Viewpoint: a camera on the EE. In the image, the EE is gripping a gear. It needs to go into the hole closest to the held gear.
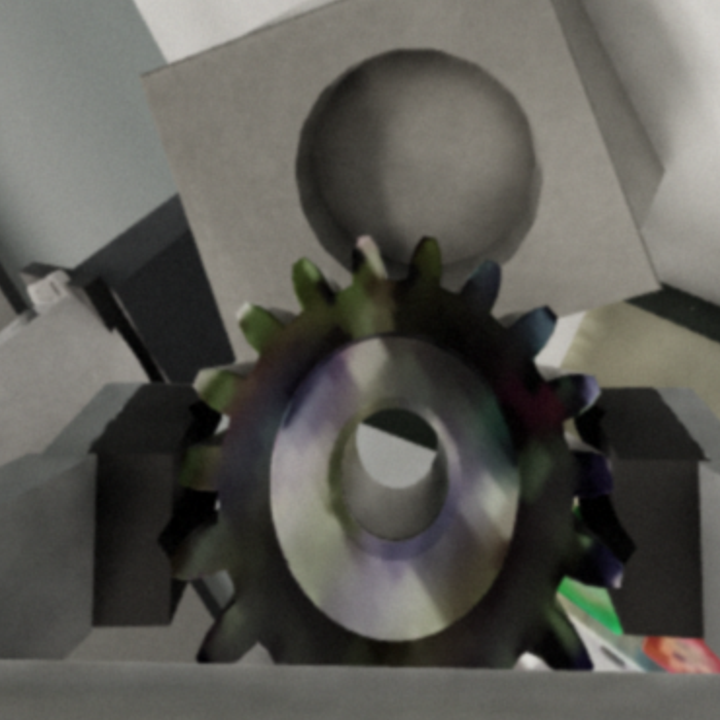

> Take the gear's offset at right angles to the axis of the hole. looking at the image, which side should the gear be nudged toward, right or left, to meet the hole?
left
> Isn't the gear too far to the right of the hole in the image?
Yes
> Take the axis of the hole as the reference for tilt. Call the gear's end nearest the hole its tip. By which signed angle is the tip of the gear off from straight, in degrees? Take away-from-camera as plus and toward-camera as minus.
+29°
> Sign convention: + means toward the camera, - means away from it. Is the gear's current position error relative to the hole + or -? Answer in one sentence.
The error is -.
